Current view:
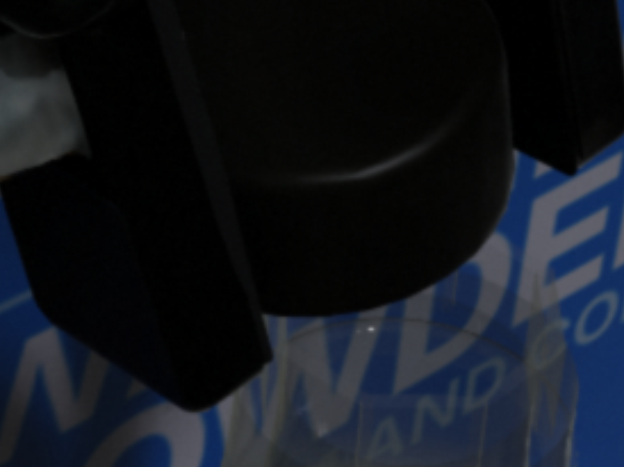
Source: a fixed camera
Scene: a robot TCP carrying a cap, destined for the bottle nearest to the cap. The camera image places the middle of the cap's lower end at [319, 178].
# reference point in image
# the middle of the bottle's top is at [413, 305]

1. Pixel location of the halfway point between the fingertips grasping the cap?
[339, 242]
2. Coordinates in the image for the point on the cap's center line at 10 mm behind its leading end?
[309, 81]
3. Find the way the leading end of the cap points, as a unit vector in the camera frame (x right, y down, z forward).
[0.07, 0.65, 0.76]
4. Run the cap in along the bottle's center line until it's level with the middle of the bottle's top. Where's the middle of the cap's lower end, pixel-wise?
[310, 269]
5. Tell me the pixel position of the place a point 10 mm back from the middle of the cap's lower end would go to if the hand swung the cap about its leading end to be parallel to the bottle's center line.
[328, 74]
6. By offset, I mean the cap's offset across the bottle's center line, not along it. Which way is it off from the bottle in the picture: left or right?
Left
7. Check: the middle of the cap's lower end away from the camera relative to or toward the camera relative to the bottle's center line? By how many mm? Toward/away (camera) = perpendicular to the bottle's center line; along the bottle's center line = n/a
away, 3.0 mm
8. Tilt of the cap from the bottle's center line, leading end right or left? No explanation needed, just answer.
right
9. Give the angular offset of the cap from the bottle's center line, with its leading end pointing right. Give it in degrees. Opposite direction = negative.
+8
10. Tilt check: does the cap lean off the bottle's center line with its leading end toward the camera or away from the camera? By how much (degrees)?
away, 6 degrees
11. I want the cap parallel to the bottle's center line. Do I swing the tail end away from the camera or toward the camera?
away
